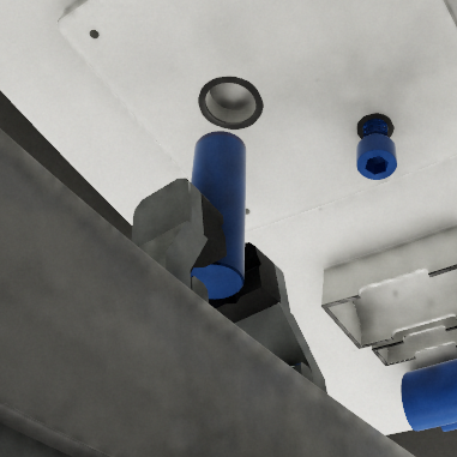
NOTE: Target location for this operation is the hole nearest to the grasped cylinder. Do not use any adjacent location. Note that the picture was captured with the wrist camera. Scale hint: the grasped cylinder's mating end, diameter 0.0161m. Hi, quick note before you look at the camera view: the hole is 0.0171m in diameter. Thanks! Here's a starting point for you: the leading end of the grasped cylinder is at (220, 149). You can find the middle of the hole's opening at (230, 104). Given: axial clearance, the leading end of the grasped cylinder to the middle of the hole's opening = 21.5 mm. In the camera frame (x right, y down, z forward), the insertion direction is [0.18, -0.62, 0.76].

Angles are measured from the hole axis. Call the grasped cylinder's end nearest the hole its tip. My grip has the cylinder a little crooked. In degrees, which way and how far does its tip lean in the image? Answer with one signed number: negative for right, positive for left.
7.3°

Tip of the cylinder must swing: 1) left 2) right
2

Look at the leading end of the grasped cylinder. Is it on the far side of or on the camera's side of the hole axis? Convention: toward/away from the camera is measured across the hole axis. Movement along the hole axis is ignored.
Far side

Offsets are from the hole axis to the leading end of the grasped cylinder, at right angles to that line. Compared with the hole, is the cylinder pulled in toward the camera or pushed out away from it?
Pushed out

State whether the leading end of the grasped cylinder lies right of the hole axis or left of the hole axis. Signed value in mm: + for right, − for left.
0.3

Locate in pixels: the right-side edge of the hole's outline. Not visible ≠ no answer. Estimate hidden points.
(255, 110)

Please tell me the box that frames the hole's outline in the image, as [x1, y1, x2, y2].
[205, 82, 255, 124]

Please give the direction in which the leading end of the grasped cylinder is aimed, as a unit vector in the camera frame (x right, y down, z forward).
[0.06, -0.64, 0.77]

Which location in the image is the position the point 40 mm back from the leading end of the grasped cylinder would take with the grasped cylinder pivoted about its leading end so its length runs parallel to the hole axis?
(196, 248)

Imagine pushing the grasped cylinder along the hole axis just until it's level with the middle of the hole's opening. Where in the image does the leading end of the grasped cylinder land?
(230, 108)
